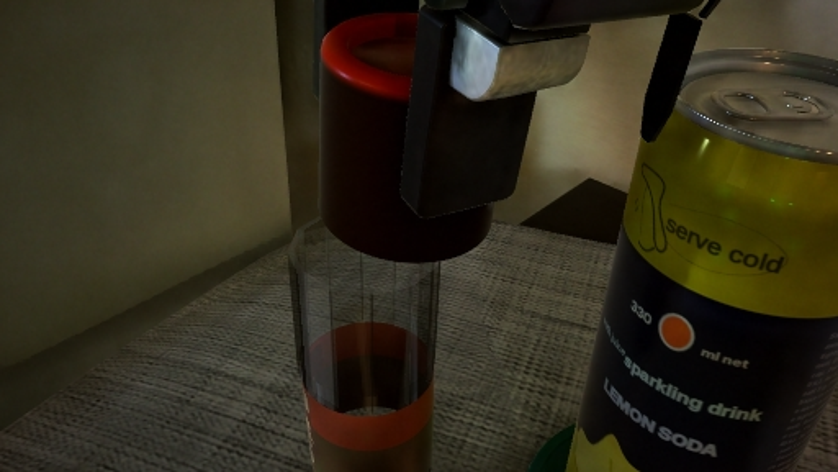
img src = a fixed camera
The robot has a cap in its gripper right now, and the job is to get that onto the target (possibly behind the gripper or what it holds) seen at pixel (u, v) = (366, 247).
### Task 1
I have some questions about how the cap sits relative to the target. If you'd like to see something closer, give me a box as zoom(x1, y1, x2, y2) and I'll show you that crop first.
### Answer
zoom(210, 0, 580, 370)
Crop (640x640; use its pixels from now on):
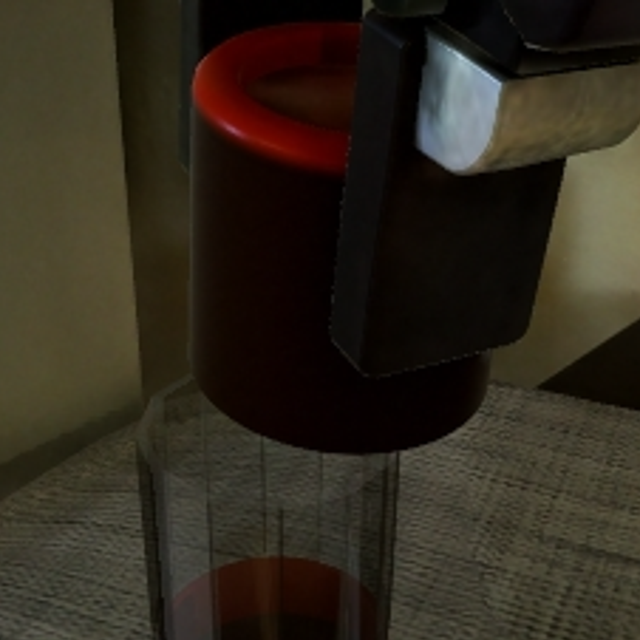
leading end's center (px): [340, 360]
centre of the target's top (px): [271, 426]
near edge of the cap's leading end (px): [342, 457]
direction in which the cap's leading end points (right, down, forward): [-0.11, 0.79, 0.60]
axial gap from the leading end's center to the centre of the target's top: 4.0 mm
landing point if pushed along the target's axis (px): [339, 386]

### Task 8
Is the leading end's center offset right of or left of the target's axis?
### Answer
right

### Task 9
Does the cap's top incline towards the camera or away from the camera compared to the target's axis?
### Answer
towards

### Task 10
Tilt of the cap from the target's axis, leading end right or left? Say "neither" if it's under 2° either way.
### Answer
left

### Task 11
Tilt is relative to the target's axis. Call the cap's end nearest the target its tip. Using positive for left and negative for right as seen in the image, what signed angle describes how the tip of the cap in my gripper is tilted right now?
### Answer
4°

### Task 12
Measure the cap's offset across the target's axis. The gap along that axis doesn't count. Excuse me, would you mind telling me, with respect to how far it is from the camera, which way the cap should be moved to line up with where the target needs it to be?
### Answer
Nearer the camera

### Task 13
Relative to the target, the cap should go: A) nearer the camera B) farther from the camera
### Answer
A
